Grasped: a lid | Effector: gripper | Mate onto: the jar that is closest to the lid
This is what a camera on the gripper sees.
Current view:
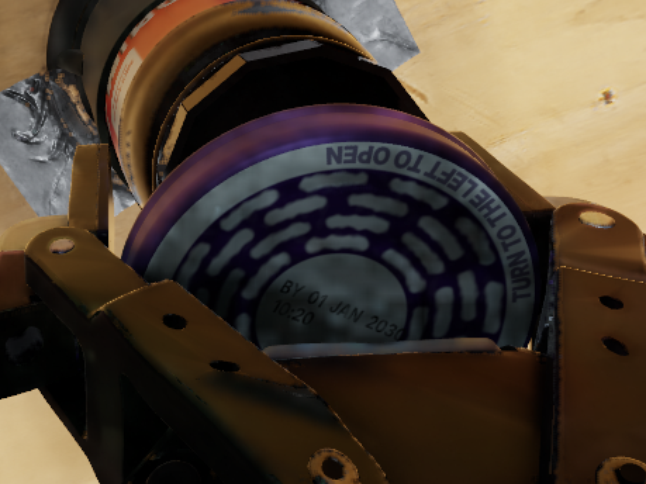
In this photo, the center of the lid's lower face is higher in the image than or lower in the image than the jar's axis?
Lower
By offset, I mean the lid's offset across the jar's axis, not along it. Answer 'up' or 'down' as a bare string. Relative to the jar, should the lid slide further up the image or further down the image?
up
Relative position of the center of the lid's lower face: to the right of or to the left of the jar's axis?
Left
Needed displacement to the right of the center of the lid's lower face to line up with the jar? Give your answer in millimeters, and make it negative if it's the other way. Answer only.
9.5
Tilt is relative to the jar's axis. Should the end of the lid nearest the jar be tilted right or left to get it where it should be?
left
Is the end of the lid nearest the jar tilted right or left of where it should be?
right
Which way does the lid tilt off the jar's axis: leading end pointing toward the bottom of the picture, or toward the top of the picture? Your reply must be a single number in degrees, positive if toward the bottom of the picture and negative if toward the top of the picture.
-6.3
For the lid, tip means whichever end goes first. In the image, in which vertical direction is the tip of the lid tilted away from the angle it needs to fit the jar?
Up
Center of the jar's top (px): (302, 186)
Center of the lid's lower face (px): (317, 289)
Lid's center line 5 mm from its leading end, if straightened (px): (328, 305)
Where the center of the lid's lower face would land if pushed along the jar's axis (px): (258, 206)
